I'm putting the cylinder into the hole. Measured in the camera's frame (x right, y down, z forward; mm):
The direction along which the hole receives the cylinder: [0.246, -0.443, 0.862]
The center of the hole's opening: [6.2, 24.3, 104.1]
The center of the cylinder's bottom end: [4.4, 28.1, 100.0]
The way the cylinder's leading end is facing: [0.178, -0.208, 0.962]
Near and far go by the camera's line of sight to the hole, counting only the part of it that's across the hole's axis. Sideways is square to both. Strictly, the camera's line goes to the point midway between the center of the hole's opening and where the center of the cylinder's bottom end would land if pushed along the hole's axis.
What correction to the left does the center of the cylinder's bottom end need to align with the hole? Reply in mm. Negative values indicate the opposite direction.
-0.1
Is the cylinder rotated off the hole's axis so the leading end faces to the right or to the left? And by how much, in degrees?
left, 0.5°
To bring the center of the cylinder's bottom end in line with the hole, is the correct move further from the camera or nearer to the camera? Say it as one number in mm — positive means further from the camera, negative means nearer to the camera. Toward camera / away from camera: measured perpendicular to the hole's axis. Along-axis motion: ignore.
-1.6
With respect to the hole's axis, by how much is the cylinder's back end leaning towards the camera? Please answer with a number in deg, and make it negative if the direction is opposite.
15.1
